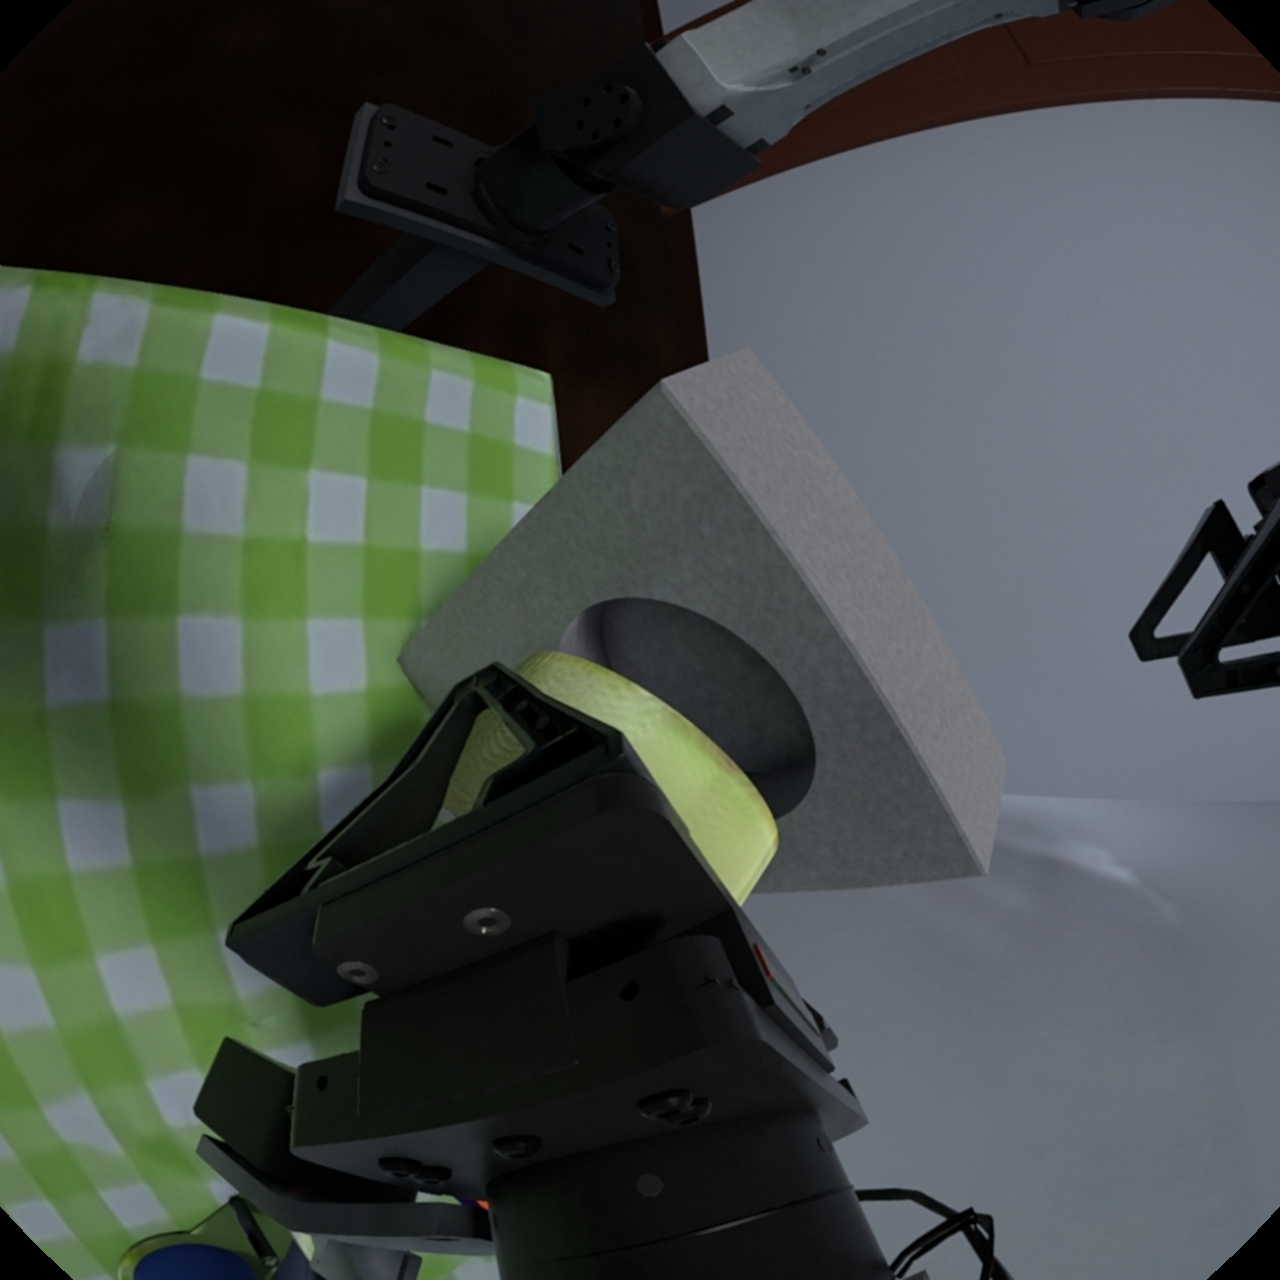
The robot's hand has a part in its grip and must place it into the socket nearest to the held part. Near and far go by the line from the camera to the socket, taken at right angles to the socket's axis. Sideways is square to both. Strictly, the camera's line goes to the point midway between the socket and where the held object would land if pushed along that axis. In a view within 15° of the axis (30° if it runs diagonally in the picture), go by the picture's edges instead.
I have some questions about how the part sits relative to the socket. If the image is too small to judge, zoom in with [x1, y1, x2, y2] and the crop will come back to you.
[390, 370, 1010, 990]
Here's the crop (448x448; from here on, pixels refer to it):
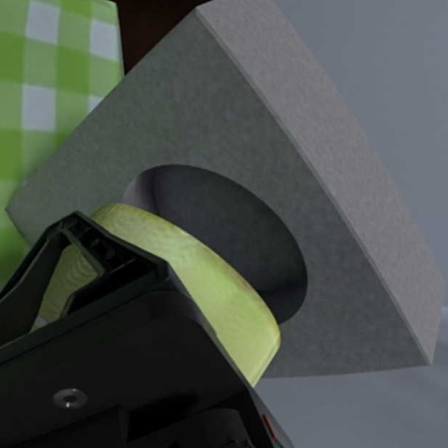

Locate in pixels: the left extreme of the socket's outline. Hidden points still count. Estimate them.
(124, 193)

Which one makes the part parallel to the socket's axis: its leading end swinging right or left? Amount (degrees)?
0°

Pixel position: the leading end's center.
(180, 287)

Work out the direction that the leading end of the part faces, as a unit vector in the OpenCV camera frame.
[0.58, -0.66, 0.48]

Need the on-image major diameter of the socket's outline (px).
211 px

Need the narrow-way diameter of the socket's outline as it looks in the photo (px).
131 px

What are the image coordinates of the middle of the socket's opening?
(206, 256)

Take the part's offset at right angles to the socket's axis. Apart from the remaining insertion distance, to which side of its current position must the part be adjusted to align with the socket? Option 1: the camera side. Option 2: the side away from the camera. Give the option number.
2

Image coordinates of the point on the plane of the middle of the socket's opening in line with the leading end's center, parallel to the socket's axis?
(209, 249)

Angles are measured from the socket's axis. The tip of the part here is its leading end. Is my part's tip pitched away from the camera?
No.

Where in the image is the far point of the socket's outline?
(173, 298)

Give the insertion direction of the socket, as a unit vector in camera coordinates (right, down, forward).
[0.52, -0.54, 0.66]

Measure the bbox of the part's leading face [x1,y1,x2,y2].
[93, 202, 280, 355]
